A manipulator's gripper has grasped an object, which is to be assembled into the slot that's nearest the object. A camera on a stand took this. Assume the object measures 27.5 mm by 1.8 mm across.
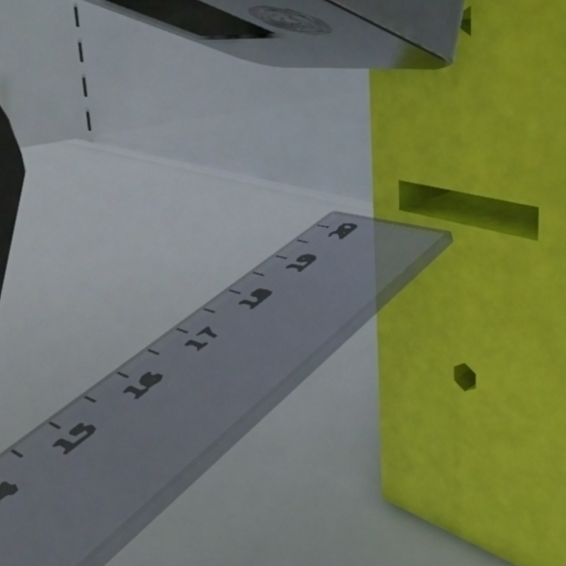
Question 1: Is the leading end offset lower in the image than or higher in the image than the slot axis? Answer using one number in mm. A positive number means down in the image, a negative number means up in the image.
-2.2
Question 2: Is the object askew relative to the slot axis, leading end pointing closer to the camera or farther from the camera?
closer
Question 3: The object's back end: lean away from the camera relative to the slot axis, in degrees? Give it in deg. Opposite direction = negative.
7
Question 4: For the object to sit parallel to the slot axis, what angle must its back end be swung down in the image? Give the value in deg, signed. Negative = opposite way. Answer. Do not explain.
-15
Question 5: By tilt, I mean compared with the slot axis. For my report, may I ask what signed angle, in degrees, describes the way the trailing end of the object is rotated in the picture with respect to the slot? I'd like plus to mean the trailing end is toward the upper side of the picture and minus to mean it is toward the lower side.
-15°
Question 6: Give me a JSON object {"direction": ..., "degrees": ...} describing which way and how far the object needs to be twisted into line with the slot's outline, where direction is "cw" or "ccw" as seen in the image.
{"direction": "cw", "degrees": 3}
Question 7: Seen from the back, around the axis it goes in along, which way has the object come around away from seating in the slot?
Counterclockwise
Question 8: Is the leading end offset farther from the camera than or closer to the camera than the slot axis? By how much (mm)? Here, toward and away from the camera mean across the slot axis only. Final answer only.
farther, 3.7 mm
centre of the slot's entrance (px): (464, 208)
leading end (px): (390, 224)
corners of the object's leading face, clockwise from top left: (332, 210), (452, 231), (455, 240), (335, 218)
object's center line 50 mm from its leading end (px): (140, 428)
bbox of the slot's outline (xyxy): [398, 179, 538, 241]
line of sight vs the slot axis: 39°
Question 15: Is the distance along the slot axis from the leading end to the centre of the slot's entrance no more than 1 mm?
no
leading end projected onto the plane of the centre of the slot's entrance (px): (445, 203)
